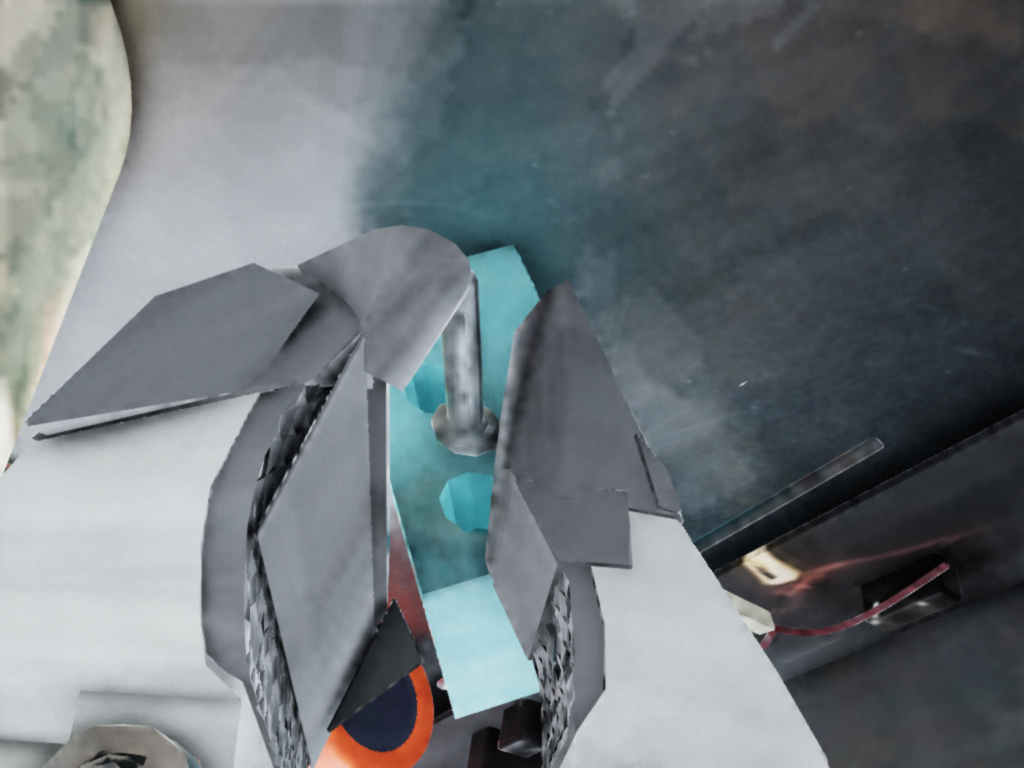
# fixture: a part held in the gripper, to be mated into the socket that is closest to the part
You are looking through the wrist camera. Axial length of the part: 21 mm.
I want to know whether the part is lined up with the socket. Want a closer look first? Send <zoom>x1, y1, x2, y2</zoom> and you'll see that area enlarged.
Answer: <zoom>270, 180, 670, 580</zoom>
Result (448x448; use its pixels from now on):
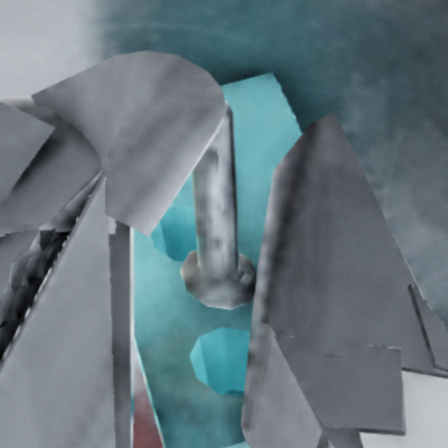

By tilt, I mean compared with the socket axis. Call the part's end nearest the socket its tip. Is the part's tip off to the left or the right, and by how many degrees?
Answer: The left, 4°

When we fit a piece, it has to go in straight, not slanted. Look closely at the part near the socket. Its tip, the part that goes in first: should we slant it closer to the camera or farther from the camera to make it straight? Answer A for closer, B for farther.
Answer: B

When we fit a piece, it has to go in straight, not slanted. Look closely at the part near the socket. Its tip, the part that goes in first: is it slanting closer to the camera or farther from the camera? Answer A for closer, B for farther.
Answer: A
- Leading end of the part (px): [220, 283]
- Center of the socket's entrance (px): [232, 361]
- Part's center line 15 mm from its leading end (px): [212, 162]
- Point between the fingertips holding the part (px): [225, 167]
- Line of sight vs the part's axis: 46°
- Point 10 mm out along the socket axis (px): [223, 305]
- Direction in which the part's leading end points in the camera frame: [0.01, 0.75, 0.66]
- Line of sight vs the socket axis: 34°

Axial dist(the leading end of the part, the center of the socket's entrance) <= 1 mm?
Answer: No
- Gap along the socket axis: 13.6 mm
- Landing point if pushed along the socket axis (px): [233, 361]
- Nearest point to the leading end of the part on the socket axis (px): [219, 283]
